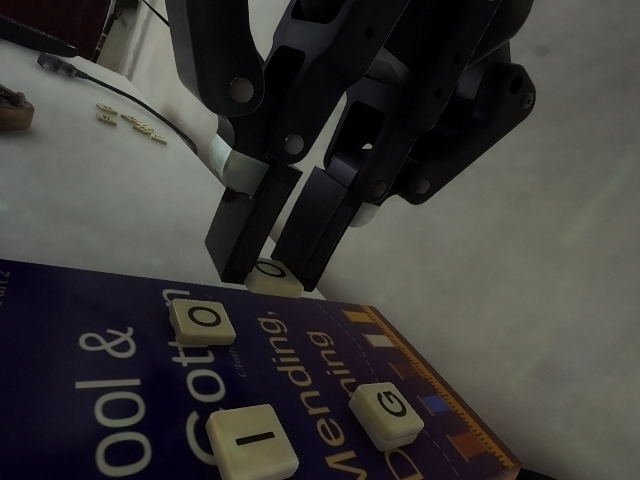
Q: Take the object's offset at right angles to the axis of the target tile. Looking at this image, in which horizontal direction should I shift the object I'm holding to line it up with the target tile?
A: To the left.

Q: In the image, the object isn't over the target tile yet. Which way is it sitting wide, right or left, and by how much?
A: Right, 12.9 mm

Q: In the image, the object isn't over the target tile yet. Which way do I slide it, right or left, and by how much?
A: Left, 12.9 mm

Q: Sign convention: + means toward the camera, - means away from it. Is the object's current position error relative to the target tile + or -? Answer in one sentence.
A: The error is +.

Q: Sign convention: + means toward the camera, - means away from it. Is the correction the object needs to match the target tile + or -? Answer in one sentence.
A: The correction is -.

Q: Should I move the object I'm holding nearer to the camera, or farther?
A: I should move it farther.

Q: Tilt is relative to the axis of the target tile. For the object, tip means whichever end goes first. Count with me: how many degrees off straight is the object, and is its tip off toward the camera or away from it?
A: 4 degrees, toward the camera.

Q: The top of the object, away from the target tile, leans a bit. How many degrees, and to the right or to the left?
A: 3° to the left

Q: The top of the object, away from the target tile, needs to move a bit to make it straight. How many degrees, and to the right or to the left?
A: 3° to the right

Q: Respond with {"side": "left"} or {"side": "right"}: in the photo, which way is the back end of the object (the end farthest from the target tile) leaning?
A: {"side": "left"}
